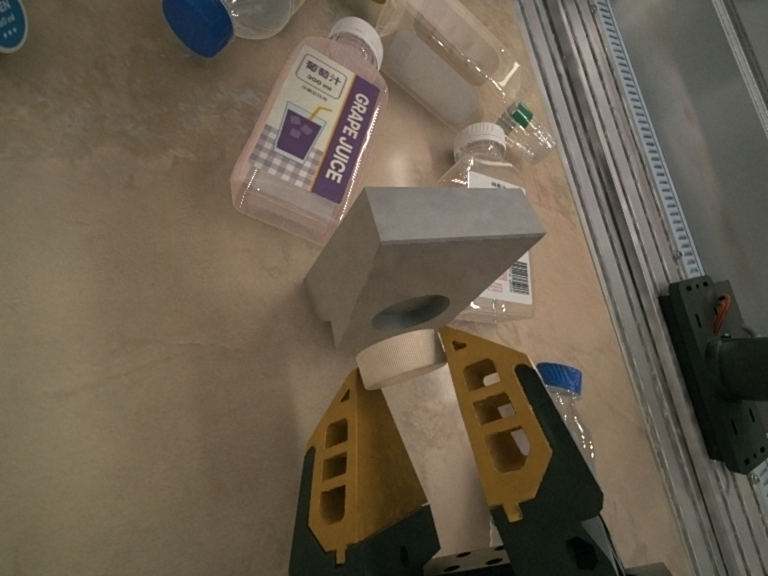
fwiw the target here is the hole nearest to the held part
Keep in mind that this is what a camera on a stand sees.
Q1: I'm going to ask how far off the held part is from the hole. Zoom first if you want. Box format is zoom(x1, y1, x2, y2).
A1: zoom(270, 210, 500, 440)
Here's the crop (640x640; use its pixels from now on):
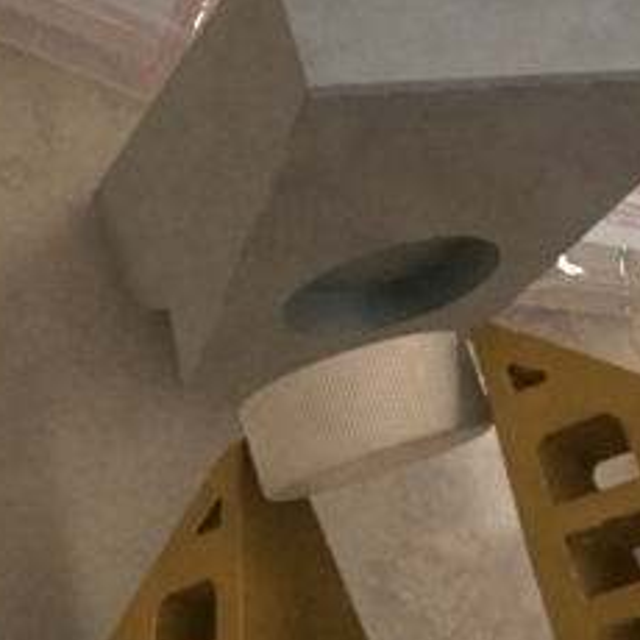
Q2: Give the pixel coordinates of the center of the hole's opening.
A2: [391, 290]
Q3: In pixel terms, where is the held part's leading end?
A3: [353, 377]
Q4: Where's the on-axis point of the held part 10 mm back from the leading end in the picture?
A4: [374, 441]
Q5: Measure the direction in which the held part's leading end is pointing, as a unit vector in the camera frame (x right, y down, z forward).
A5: [-0.29, -0.88, 0.37]
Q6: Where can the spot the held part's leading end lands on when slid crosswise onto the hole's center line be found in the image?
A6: [414, 362]
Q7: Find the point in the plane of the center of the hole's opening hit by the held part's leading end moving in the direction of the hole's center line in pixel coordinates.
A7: [333, 303]
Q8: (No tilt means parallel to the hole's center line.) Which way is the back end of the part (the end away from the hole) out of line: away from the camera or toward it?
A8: Away from the camera
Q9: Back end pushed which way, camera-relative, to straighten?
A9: Toward the camera.
